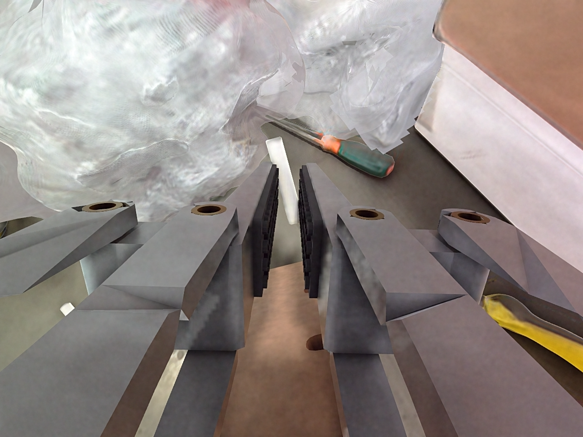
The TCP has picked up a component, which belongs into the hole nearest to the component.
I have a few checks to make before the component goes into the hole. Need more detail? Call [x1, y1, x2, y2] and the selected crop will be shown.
[220, 150, 420, 350]
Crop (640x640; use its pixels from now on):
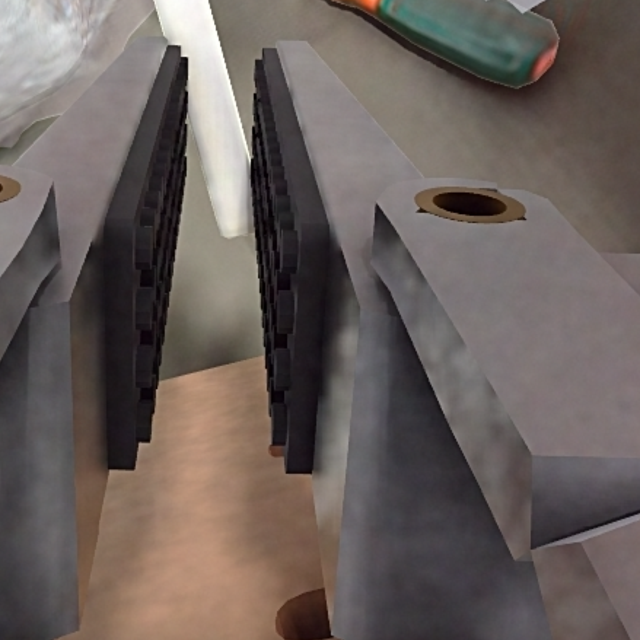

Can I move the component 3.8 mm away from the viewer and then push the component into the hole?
No. Swing the component's rear end 10° away from the viewer, pivoting on its leading end. Then make that move, and push it straight in.
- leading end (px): [244, 230]
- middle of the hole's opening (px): [300, 442]
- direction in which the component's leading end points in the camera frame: [0.26, 0.93, 0.26]
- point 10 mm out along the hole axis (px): [285, 383]
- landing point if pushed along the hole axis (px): [301, 451]
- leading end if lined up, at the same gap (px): [244, 228]
